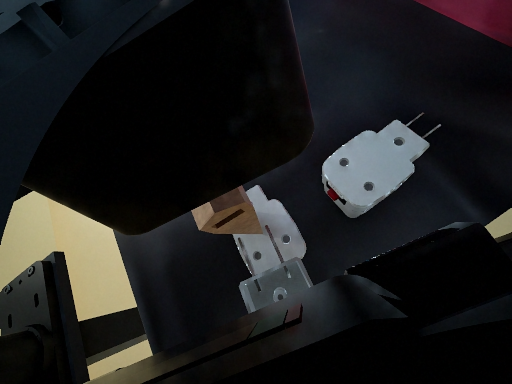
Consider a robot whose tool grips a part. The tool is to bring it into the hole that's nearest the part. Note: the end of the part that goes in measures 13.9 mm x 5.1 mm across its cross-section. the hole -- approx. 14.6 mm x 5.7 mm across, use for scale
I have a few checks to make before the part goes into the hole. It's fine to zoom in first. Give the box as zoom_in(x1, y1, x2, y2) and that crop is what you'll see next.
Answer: zoom_in(180, 200, 310, 330)
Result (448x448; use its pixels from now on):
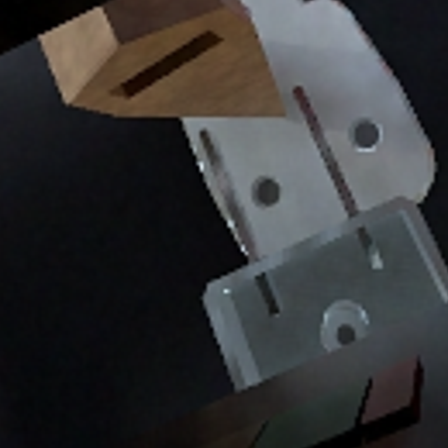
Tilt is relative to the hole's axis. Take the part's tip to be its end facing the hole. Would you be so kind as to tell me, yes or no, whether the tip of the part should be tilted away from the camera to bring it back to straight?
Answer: Yes
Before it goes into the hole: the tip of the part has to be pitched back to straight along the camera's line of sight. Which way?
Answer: Away from the lens
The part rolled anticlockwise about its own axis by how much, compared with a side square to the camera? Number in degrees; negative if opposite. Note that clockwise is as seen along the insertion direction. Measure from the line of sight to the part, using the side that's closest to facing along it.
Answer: +3.2
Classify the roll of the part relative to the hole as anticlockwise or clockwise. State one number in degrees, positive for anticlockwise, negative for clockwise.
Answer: -10.0
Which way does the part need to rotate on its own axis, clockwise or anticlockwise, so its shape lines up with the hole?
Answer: anticlockwise
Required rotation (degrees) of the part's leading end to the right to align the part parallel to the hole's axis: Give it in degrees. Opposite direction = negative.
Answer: -3.9
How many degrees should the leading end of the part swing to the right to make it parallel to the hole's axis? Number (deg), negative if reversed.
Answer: -3.9
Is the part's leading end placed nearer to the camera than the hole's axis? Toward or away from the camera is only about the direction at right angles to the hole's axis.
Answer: no
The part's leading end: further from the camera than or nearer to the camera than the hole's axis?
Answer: further
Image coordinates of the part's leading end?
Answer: [251, 110]
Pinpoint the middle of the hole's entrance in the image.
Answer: [166, 65]
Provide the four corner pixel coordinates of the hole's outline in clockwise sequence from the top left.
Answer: [106, 93], [208, 29], [224, 39], [127, 99]
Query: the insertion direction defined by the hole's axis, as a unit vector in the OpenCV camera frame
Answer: [-0.45, -0.80, 0.40]
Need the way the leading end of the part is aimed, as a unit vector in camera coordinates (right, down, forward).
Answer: [-0.39, -0.86, 0.34]
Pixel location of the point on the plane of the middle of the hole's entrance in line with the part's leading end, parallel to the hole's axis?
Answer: [222, 53]
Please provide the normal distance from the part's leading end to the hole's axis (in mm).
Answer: 8.6 mm
